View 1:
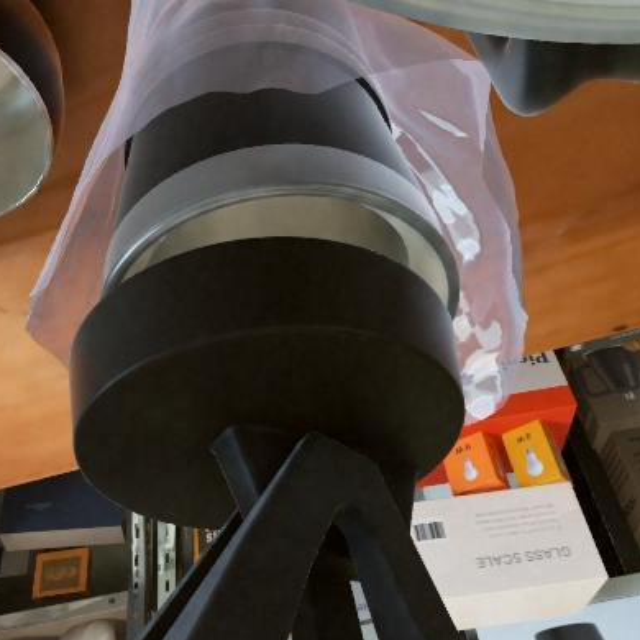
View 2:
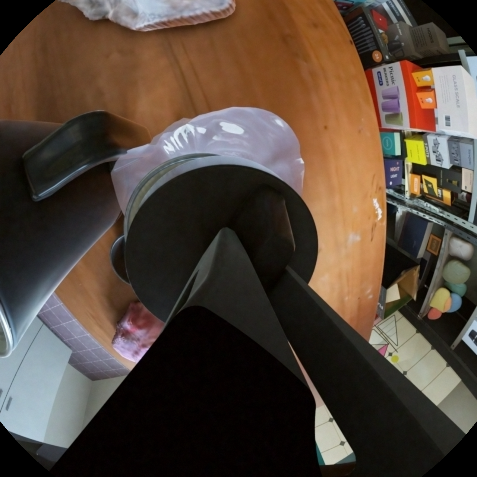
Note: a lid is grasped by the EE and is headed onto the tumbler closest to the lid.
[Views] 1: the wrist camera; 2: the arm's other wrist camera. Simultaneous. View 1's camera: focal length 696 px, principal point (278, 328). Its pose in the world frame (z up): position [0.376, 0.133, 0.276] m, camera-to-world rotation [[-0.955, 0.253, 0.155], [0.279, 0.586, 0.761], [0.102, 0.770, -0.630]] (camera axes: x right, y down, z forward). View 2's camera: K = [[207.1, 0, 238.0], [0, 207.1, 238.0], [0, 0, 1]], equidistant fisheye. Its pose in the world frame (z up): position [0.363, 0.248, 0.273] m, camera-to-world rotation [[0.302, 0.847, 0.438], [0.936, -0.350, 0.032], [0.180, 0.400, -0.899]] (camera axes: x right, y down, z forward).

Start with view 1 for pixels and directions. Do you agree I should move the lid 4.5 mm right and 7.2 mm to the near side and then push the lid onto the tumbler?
Yes. It's already straight, so go ahead.
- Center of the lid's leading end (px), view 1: (265, 374)
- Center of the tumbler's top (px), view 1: (282, 329)
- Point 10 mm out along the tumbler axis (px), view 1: (288, 370)
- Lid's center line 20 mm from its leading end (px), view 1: (274, 464)
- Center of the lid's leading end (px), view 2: (221, 248)
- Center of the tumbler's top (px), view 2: (202, 236)
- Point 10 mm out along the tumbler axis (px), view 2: (202, 247)
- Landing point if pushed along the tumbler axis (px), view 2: (220, 243)
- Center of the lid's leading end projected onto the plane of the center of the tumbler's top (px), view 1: (262, 354)
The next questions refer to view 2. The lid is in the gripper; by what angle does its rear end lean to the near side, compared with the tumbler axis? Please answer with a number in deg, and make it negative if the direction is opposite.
0
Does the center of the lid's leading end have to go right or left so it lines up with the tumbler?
Left
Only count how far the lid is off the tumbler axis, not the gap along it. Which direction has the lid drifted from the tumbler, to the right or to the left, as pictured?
It has drifted to the right.
